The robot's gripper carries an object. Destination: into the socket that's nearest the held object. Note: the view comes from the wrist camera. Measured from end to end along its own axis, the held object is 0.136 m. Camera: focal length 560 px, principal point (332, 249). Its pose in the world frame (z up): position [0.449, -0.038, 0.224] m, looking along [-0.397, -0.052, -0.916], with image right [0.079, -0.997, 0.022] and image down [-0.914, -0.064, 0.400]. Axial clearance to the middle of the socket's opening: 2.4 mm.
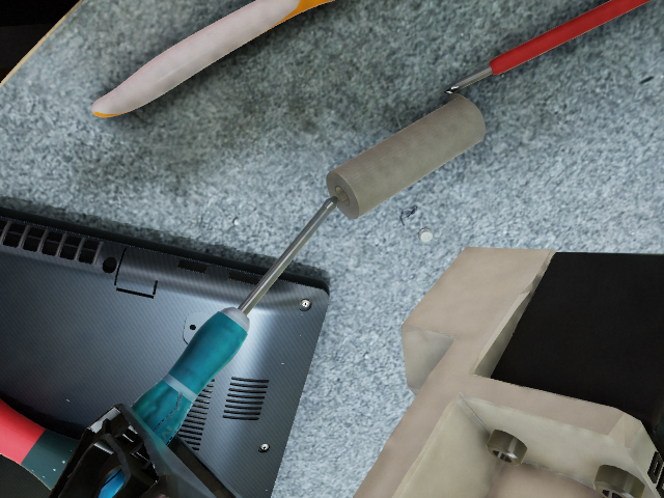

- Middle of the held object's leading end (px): (335, 197)
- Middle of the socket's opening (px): (342, 196)
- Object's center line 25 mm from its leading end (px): (292, 252)
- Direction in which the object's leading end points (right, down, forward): [0.57, -0.75, 0.34]
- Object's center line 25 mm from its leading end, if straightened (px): (275, 233)
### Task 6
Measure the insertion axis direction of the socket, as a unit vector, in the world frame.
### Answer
[0.39, -0.77, -0.50]
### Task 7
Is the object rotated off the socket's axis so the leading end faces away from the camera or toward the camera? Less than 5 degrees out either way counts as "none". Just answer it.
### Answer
none
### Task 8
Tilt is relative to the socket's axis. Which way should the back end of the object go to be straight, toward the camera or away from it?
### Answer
Away from the camera, by 2°.
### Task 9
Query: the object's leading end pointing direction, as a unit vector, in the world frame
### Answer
[0.60, -0.54, -0.60]
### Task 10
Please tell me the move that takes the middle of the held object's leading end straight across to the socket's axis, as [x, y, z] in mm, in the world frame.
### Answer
[-0.6, -0.3, 0.1]
